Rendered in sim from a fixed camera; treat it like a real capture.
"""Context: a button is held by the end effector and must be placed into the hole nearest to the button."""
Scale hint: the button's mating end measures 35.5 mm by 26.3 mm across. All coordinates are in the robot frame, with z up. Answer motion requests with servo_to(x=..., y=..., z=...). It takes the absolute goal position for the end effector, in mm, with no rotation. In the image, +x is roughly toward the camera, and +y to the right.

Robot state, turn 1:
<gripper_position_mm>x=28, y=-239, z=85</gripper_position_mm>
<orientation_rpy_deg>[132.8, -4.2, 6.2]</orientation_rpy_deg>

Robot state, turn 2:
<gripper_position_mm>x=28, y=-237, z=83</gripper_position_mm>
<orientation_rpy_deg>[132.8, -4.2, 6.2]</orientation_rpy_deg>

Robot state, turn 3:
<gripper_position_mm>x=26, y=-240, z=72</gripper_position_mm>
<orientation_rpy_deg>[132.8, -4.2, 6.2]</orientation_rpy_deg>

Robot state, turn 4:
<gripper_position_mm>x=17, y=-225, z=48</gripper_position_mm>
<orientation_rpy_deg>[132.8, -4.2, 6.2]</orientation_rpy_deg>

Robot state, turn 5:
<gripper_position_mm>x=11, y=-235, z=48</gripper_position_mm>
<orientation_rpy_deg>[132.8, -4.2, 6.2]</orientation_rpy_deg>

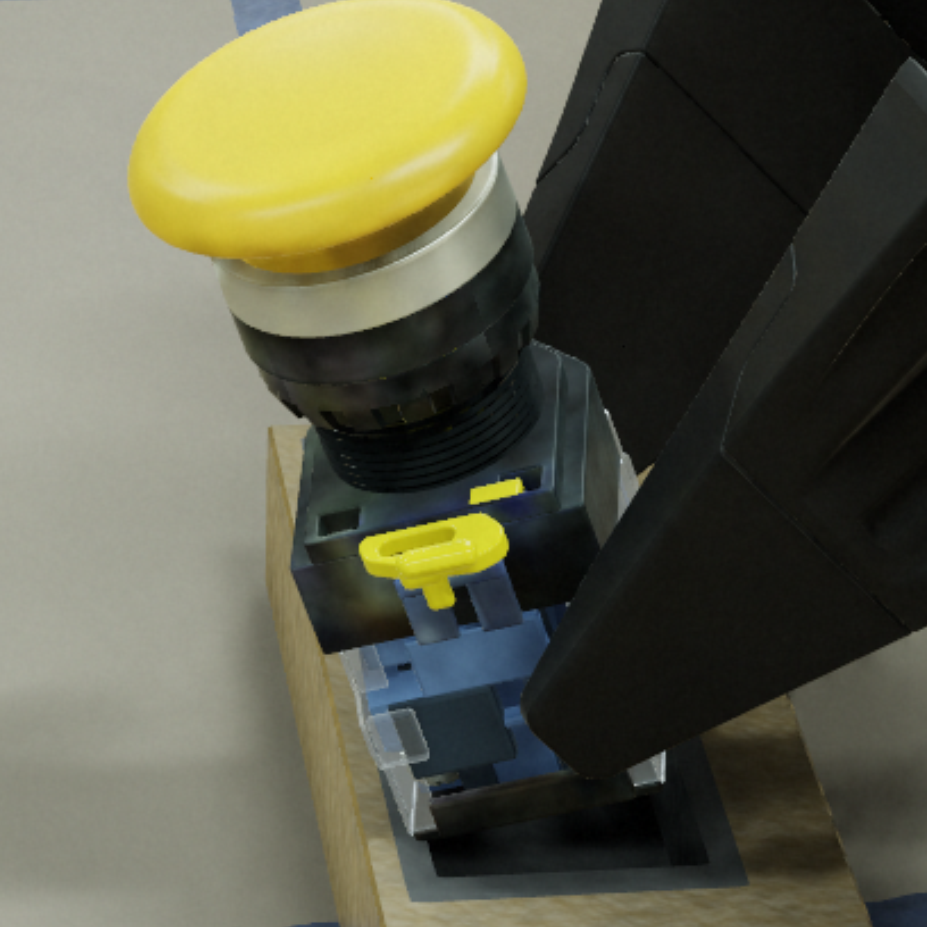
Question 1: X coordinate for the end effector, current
11
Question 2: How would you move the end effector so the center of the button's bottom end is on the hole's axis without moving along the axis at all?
servo_to(x=12, y=-235, z=48)
